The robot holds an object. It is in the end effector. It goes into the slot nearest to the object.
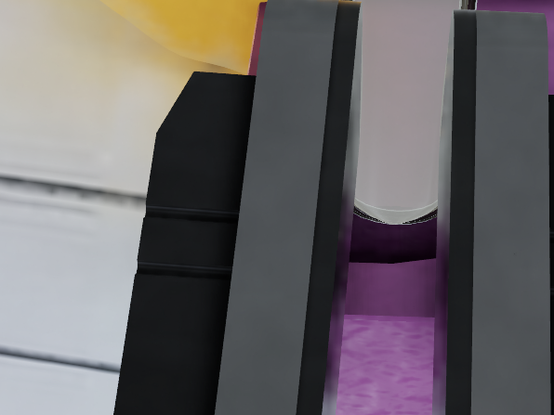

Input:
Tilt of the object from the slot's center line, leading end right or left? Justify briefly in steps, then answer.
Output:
Leading end at [392, 222]
20 mm back along its center line: [402, 81]
If it were straight, that would be at [385, 81]
The difference has a component of 16.4 px right
At about 12.43 px/mm, that's 16.4 / 12.43 = 1.3 mm
Its rear end leans asin(1.3 / 20) = 4° that way, so its leading end points left
=> Left
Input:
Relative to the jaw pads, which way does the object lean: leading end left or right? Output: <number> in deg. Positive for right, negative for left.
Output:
0
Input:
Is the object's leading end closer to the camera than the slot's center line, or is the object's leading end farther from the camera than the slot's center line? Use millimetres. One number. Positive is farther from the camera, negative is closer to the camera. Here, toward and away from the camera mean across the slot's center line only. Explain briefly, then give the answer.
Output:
Leading end at [392, 222], slot at [372, 233]
Gap along the axis ≈ 2.5 mm
Pushed straight in, it lands at [393, 237]
Its miss has a component of 5.0 px closer to the camera
Scale that way ≈ 8.91 px/mm
Offset = 5.0 / 8.91 = 0.6 mm
=> -0.6
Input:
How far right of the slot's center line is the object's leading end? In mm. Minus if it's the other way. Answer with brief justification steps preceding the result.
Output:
Leading end at [392, 222], slot at [372, 233]
Gap along the axis ≈ 2.5 mm
Pushed straight in, it lands at [393, 237]
Its miss has a component of 21.2 px right
Scale that way ≈ 10.73 px/mm
Offset = 21.2 / 10.73 = 2.0 mm
=> 2.0
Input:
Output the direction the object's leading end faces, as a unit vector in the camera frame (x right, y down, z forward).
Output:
[-0.06, 0.62, 0.79]
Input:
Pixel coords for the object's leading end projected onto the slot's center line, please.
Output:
[371, 218]
